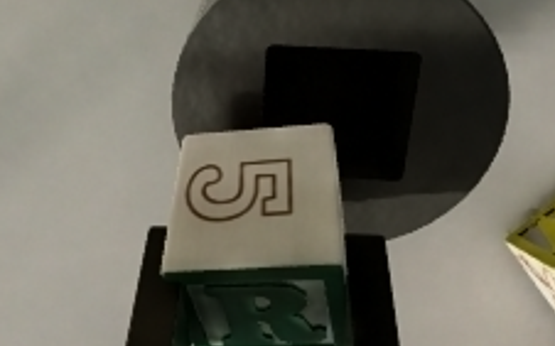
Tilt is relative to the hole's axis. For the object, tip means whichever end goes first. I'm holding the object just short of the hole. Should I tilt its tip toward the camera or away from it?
Away from the camera.
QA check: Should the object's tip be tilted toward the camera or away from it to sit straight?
The tip should be tilted 15° away from the camera.
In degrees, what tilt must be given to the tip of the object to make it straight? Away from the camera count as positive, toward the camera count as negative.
+15°
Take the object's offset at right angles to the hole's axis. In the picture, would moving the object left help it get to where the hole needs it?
No
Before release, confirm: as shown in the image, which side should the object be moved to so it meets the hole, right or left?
Right
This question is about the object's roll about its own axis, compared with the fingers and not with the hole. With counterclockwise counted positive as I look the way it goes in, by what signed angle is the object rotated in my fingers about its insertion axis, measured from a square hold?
8°
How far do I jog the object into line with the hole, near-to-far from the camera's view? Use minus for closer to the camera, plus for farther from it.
-10.2 mm
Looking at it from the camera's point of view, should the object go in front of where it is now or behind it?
front
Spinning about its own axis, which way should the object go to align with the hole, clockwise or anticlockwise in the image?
It should go clockwise.
